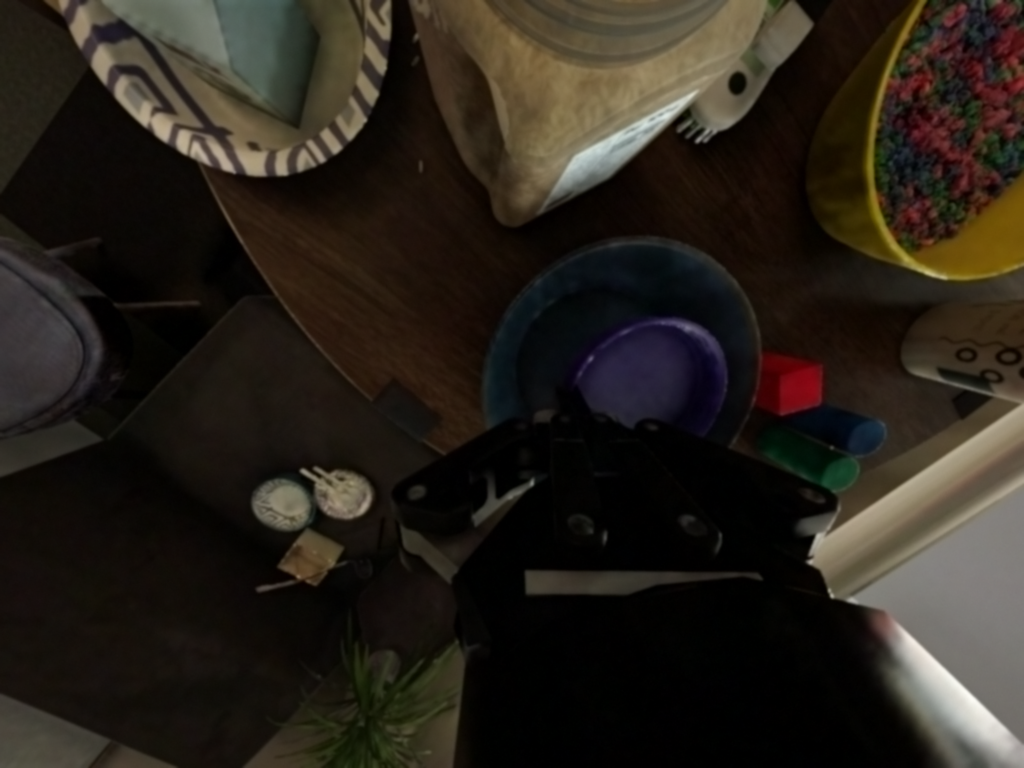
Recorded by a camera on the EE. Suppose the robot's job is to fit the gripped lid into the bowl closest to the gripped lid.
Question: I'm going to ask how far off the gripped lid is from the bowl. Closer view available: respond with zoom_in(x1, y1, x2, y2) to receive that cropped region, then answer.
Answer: zoom_in(410, 50, 910, 550)
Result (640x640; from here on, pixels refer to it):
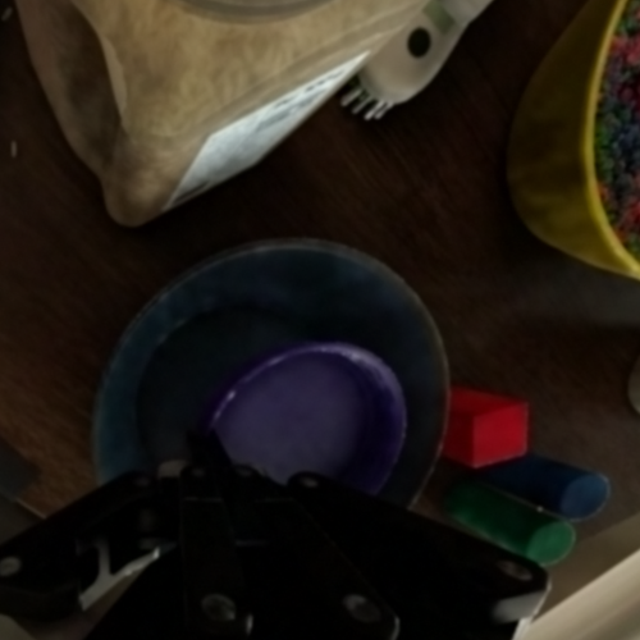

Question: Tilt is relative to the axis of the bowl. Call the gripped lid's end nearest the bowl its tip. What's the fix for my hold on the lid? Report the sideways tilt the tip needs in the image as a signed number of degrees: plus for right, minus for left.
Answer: 6°

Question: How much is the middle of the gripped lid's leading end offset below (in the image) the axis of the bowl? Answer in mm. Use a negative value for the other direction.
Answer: -1.8

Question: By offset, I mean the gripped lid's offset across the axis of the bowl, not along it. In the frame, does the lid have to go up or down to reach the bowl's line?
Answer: It has to go down in the frame.

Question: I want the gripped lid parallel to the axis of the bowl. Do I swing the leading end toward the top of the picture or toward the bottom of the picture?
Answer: down

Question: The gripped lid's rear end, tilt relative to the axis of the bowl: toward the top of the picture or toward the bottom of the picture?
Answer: down
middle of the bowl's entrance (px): [271, 437]
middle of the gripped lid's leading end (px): [284, 440]
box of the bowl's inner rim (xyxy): [97, 248, 437, 585]
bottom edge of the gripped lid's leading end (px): [269, 522]
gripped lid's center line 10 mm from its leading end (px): [296, 449]
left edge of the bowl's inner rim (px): [96, 442]
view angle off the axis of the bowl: 30°
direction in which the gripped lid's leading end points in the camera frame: [-0.18, -0.38, 0.91]
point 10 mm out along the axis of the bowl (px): [281, 444]
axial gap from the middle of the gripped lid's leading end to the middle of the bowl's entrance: 9.1 mm
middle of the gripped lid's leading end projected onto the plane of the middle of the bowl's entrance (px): [276, 434]
